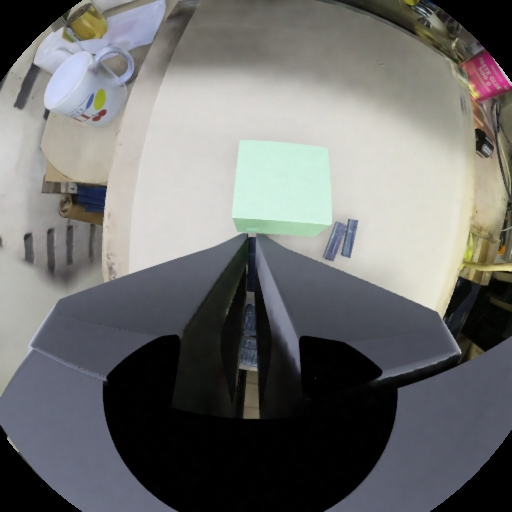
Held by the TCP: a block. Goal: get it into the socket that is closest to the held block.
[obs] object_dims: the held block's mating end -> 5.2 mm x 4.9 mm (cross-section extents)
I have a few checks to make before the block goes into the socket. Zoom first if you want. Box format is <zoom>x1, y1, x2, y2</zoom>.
<zoom>200, 200, 300, 300</zoom>
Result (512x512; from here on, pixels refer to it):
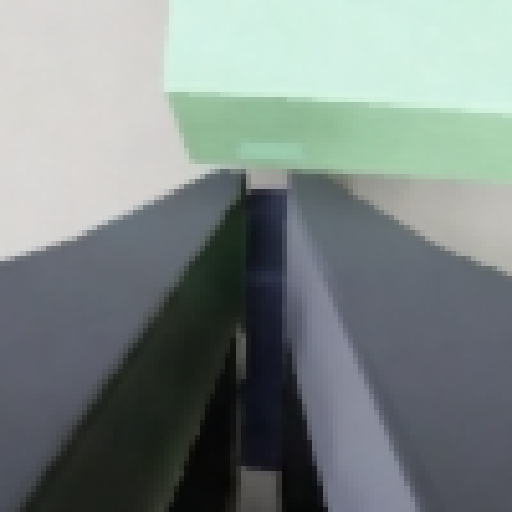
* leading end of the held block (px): (266, 195)
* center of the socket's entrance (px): (270, 151)
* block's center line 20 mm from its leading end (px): (276, 430)
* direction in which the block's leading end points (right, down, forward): [-0.04, -0.99, 0.12]
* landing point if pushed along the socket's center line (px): (269, 158)

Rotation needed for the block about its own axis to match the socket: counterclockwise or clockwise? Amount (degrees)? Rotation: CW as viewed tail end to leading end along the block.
Hard to tell from this view: probably between 4° clockwise and 36° counterclockwise. A closer look or another angle would help.

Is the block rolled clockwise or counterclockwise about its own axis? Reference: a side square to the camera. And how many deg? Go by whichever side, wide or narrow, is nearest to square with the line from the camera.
Unclear from this view: probably between 29° clockwise and 11° counterclockwise. I'd look again from closer, or from another side.

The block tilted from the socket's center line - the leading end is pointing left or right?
left

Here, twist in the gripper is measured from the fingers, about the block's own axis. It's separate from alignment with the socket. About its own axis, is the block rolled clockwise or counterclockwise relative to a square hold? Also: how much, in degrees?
Can't tell exactly from this view: somewhere between 23° clockwise and 16° counterclockwise. A closer look or another angle would help.

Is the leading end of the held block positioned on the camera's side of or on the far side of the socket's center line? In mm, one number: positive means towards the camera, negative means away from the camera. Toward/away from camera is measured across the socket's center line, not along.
-2.8
